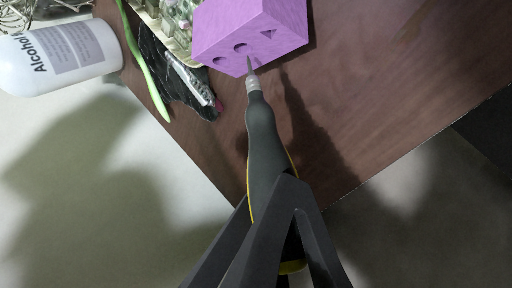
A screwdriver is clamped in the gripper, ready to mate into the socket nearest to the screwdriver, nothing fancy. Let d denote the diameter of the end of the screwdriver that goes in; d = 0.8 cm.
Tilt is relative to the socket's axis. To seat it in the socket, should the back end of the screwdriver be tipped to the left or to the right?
left
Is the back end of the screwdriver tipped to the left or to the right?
right
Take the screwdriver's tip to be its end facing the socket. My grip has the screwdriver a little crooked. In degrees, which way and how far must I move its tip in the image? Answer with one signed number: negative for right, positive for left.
-8.7°
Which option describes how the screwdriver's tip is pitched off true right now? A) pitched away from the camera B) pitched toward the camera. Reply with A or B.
A
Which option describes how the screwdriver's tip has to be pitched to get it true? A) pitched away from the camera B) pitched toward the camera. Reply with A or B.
B
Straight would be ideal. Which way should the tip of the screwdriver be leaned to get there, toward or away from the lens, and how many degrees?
Toward the lens, 10.4°
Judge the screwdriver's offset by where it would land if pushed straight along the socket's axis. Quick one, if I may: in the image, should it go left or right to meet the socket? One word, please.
left
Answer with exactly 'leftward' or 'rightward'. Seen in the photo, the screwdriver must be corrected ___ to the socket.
leftward
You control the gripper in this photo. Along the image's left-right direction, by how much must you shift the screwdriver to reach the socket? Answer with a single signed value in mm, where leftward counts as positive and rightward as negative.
+2 mm
